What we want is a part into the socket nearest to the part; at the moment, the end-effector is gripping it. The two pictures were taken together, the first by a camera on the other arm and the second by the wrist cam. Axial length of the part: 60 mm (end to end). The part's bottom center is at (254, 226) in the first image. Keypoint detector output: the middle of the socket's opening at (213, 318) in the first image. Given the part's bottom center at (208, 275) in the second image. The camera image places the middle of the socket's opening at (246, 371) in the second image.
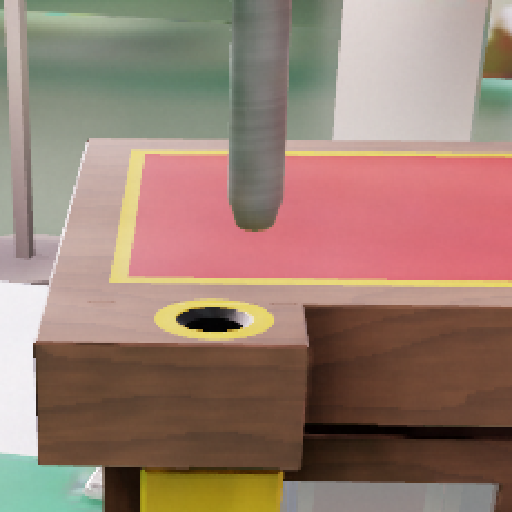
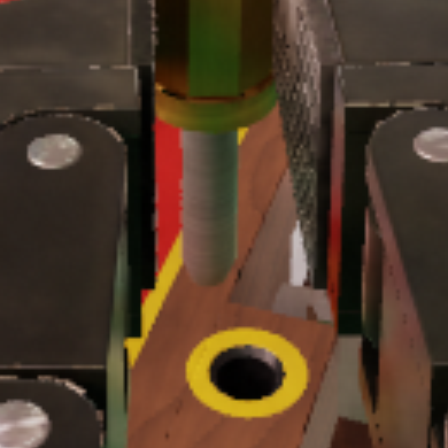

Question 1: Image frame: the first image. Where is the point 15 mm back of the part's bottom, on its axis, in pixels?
(259, 74)
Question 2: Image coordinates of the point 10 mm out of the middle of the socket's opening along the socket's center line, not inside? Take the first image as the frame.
(217, 223)
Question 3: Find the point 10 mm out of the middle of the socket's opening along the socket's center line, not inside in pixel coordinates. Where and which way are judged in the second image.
(247, 298)
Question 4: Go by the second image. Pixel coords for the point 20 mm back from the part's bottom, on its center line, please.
(210, 124)
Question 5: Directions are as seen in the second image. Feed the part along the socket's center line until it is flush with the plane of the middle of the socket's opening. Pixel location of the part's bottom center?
(208, 334)
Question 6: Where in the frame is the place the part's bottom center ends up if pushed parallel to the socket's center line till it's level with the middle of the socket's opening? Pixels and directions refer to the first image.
(251, 302)
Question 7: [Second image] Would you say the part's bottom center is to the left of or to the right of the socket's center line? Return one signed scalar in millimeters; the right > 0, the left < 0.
-4.1
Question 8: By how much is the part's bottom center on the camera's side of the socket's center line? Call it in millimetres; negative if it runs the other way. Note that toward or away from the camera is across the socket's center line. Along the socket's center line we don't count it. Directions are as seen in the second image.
-5.6
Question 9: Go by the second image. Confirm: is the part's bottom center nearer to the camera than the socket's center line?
No
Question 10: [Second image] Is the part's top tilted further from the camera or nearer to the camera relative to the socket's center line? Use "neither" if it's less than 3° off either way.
neither
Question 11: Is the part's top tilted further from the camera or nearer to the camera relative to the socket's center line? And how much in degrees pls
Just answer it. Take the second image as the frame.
1° nearer
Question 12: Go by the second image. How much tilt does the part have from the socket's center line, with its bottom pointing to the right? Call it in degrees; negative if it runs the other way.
-1
